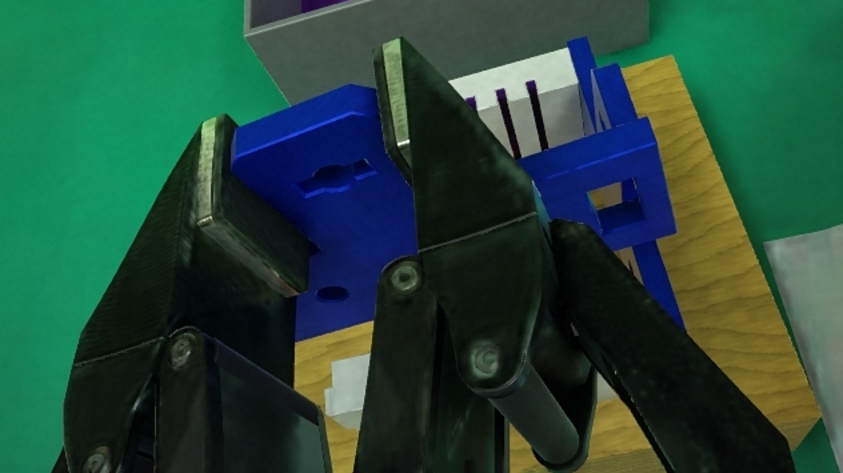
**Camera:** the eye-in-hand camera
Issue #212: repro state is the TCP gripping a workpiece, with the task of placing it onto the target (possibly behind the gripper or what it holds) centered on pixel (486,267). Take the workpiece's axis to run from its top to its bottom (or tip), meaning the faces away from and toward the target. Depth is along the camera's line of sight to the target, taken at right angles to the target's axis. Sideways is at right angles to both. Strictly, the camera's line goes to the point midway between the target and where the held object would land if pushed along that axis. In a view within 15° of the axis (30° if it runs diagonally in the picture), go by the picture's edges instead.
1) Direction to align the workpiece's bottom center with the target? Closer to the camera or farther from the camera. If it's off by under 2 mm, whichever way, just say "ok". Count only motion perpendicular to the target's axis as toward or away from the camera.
farther
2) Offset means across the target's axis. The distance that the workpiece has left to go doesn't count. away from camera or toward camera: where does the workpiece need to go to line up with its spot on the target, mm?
away from camera, 29.6 mm
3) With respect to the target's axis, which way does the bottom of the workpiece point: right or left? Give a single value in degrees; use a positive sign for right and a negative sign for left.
+7
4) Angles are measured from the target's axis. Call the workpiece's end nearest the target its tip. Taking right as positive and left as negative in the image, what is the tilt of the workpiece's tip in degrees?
7°
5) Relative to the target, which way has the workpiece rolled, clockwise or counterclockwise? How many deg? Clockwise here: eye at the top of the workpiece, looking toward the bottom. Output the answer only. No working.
1 degree clockwise
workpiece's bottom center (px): [447, 287]
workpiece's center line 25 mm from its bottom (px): [401, 238]
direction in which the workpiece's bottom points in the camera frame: [0.39, 0.44, 0.81]
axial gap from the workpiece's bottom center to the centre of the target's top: 0.0567 m
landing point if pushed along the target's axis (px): [492, 366]
